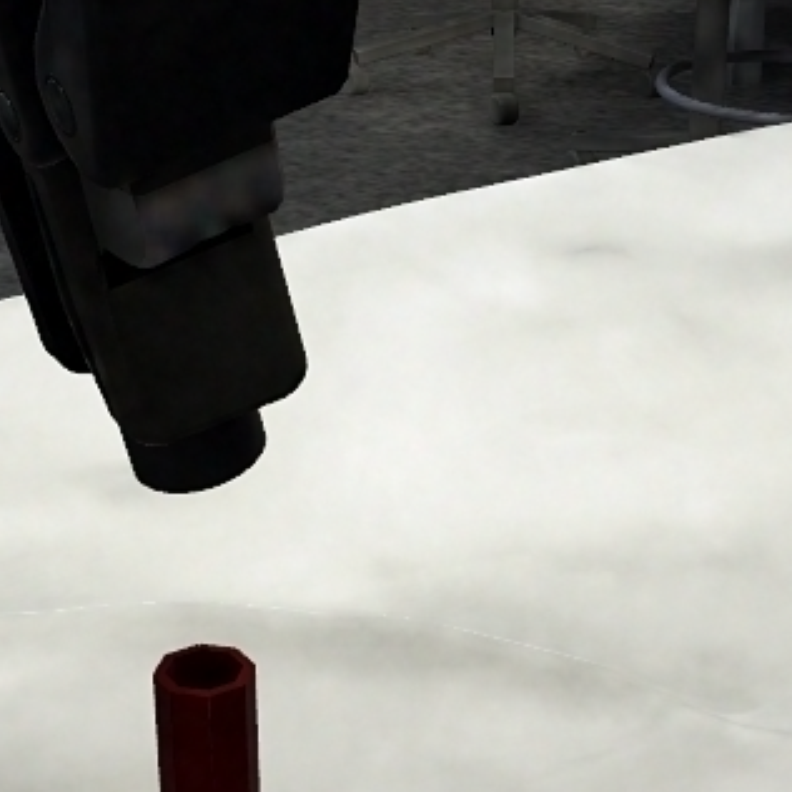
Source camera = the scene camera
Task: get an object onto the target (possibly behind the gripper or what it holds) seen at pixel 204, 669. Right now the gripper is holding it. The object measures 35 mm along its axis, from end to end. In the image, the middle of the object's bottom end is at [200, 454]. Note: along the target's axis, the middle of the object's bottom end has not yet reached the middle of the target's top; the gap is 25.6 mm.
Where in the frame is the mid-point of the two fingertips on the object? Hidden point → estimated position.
[173, 372]

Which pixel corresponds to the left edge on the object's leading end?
[133, 469]

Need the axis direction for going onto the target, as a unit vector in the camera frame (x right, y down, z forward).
[0.01, 0.91, 0.42]

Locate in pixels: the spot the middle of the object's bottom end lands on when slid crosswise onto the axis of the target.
[195, 484]

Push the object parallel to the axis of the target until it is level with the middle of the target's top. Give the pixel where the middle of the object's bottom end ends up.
[209, 635]

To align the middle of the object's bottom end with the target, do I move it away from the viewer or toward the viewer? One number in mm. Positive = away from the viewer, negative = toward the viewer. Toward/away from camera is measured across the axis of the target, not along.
-8

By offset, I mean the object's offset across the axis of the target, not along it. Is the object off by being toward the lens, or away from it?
Away from the lens, 8 mm.

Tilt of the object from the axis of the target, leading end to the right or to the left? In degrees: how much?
12.0 degrees right

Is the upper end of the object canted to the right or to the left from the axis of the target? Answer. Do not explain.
Left

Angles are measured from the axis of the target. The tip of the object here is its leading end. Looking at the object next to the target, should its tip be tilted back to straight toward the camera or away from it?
Its tip should be tilted back toward the camera.

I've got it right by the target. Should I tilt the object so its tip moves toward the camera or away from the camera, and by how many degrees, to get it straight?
Tip toward the camera, 7.4°

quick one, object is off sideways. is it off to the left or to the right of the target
to the right

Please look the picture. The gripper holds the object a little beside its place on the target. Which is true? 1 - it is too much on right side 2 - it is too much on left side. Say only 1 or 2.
1

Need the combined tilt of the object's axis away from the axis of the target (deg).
14.1
